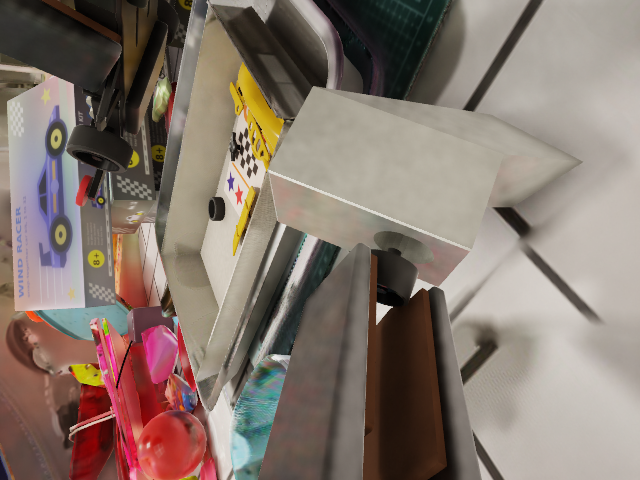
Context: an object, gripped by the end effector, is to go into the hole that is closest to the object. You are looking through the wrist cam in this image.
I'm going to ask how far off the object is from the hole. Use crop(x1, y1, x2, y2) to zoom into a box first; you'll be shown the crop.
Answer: crop(340, 170, 470, 300)
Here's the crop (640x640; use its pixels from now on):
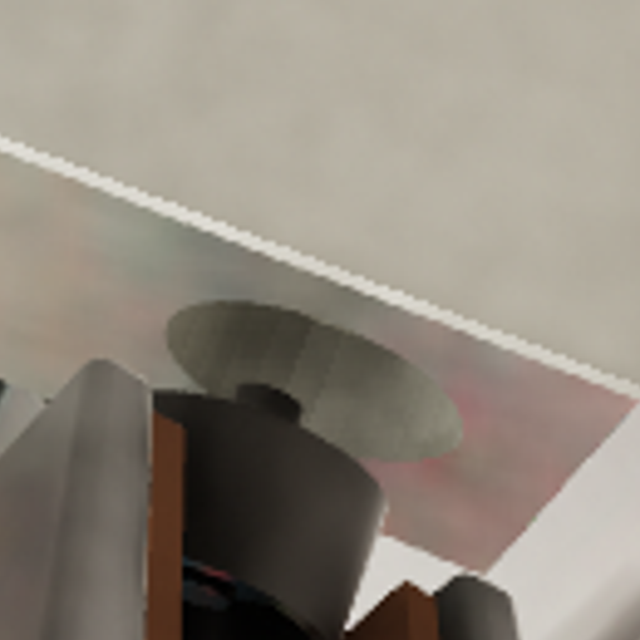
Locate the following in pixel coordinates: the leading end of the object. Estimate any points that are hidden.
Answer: (269, 400)
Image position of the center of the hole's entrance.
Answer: (310, 384)
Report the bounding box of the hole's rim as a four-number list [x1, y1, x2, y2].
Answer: [165, 301, 462, 461]
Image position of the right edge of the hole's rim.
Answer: (459, 441)
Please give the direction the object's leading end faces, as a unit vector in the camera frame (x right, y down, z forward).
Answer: [0.38, -0.85, 0.35]
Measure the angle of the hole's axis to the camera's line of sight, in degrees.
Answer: 67 degrees
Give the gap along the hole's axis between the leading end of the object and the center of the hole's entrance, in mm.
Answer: 3 mm
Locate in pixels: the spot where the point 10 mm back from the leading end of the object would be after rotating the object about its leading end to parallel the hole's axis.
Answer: (205, 559)
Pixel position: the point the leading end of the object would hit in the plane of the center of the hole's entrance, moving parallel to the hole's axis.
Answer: (285, 359)
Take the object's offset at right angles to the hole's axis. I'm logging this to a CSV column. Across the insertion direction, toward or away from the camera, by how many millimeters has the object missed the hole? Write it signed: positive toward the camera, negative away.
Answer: 2
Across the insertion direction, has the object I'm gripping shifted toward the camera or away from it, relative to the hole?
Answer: It has shifted toward the camera.
